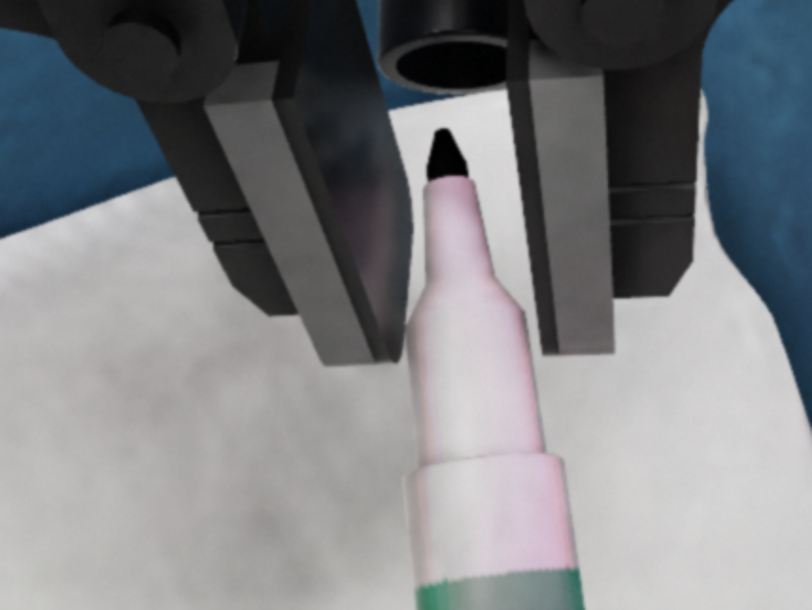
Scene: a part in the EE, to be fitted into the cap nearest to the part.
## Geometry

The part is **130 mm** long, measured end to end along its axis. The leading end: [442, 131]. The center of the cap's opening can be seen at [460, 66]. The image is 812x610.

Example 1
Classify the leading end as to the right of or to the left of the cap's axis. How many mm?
2 mm left
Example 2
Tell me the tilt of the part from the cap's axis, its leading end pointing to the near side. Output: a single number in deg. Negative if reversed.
-7
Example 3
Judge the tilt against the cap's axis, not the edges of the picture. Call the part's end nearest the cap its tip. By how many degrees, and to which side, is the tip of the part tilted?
6° to the left
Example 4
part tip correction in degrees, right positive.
6
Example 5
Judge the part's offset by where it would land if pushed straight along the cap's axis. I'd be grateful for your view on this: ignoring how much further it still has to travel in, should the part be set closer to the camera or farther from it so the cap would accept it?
closer
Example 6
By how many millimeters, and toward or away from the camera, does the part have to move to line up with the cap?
6 mm toward the camera.
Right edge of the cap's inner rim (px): [524, 65]
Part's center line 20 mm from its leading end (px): [465, 322]
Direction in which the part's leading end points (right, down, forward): [-0.12, -0.94, 0.31]
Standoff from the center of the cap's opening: 4 mm
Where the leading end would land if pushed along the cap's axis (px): [441, 89]
